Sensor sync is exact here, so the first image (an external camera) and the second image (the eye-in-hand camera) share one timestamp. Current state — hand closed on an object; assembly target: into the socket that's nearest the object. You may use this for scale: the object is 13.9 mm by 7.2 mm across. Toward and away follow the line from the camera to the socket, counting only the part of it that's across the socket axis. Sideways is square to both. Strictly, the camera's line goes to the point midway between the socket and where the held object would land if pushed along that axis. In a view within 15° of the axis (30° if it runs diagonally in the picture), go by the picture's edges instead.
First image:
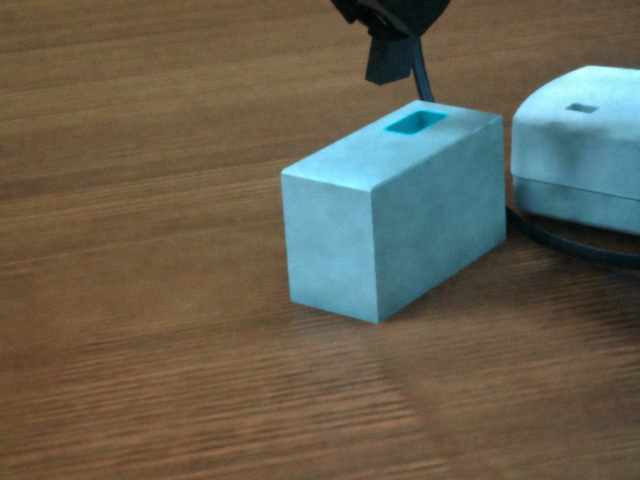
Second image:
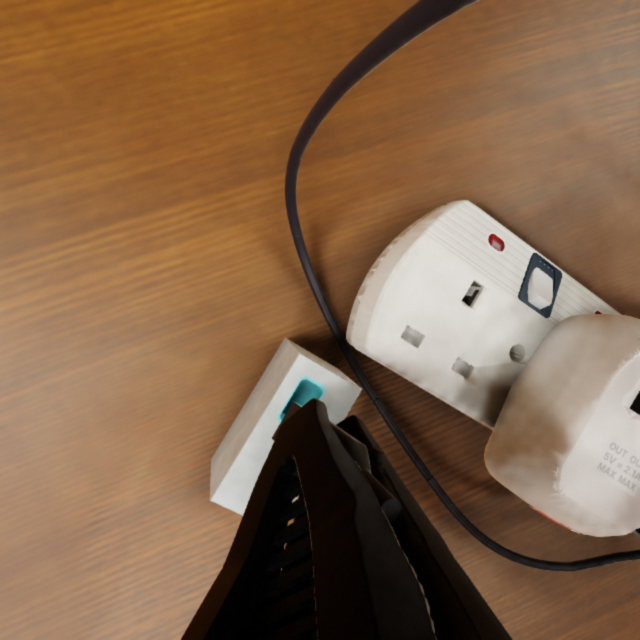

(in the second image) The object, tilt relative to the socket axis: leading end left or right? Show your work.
Leading end at (288, 422)
50 mm back along its center line: (386, 507)
If it were straight, that would be at (330, 515)
The difference has a component of 53.1 px right
At about 5.54 px/mm, that's 53.1 / 5.54 = 9.6 mm
Its tail end leans asin(9.6 / 50) = 11° that way, so its leading end points left
=> Left
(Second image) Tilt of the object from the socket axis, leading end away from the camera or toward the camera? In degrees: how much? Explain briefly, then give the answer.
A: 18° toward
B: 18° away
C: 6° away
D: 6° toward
Leading end at (288, 422)
50 mm back along its center line: (386, 507)
If it were straight, that would be at (330, 515)
The difference has a component of 26.2 px away from the camera
At about 4.94 px/mm, that's 26.2 / 4.94 = 5.3 mm
Its tail end leans asin(5.3 / 50) = 6° that way, so its leading end points toward the camera
=> D
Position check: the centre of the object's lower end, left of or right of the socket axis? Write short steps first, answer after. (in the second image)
Leading end at (288, 422), socket at (301, 404)
Gap along the axis ≈ 11.5 mm
Pushed straight in, it lands at (282, 410)
Its miss has a component of 19.6 px left
Scale that way ≈ 3.26 px/mm
Offset = 19.6 / 3.26 = 6.0 mm
=> Left
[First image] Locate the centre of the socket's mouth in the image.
(415, 122)
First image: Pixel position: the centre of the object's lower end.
(387, 77)
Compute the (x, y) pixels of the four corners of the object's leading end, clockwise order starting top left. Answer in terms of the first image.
(364, 79), (395, 70), (410, 76), (379, 85)
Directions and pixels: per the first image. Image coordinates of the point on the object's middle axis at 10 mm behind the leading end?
(394, 36)
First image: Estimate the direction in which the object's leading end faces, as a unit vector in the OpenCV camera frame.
[-0.15, 0.90, 0.41]
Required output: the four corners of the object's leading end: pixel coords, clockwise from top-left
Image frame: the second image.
(293, 401), (305, 407), (283, 444), (271, 438)
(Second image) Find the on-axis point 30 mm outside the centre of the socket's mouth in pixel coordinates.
(323, 439)
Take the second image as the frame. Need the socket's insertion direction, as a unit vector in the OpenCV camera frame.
[-0.22, -0.11, 0.97]
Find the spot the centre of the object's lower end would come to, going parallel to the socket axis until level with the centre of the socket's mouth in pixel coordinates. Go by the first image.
(390, 125)
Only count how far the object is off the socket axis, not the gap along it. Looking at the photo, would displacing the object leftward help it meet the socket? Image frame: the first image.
No
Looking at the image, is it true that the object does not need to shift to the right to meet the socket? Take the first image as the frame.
No
